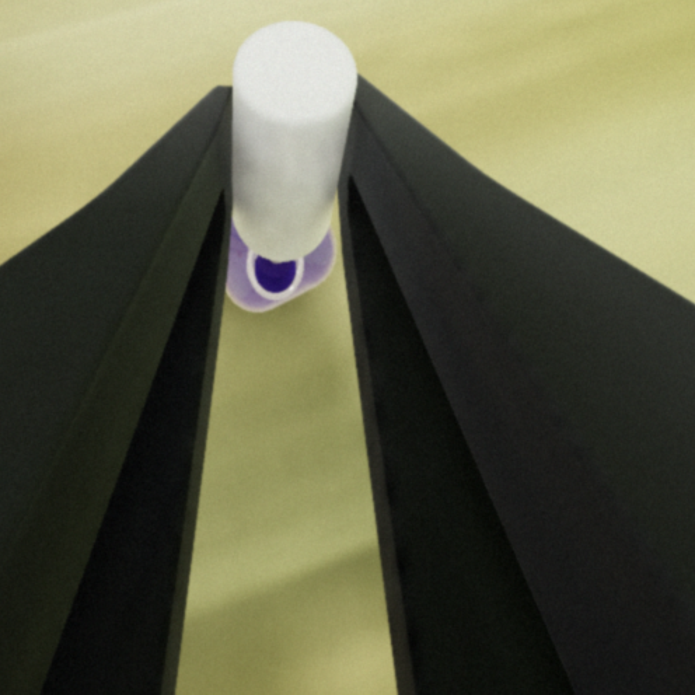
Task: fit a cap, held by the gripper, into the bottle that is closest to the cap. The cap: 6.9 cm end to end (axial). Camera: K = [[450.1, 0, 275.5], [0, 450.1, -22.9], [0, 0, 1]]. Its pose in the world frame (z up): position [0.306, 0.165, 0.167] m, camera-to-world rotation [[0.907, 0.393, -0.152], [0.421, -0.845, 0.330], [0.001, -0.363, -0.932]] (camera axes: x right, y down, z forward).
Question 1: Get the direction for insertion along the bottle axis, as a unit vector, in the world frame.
[0.00, 0.00, -1.00]

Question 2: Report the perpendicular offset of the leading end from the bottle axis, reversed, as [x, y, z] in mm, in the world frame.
[1.0, -3.0, 0.0]

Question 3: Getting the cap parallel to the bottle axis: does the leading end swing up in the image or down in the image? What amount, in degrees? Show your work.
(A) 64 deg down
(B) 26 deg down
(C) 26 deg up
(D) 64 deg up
Leading end at [276, 255]
50 mm back along its center line: [287, 143]
If it were straight, that would be at [278, 349]
The difference has a component of 196.2 px up in the image
At about 9.02 px/mm, that's 196.2 / 9.02 = 21.8 mm
Its tail end leans asin(21.8 / 50) = 26° that way, so its leading end points down in the image
=> C

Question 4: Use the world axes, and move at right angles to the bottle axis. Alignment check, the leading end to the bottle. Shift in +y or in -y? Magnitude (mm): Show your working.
Move right ≈ -0.3 mm, along [0.91, 0.42, 0.00]
Move down in the image ≈ 3.2 mm, along [0.42, -0.91, 0.00]
y: -0.3 × 0.42 + 3.2 × -0.91 = -3.0 mm
=> -y, 3.0 mm

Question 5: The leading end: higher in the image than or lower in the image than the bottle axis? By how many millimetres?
Higher, 3.2 mm

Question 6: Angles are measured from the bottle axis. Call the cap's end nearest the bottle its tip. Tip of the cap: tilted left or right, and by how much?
Left by 2°

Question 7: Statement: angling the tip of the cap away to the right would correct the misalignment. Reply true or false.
true
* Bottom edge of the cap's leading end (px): [276, 265]
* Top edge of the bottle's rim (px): [275, 244]
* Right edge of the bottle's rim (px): [295, 268]
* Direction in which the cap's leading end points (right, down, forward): [-0.03, 0.73, 0.68]

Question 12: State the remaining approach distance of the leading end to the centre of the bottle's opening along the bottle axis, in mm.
Unclear from nearly end-on: roughly 0 to 7 mm. A side view would settle it.
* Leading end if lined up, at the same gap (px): [275, 272]
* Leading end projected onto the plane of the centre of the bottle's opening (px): [276, 251]
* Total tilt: 26 deg
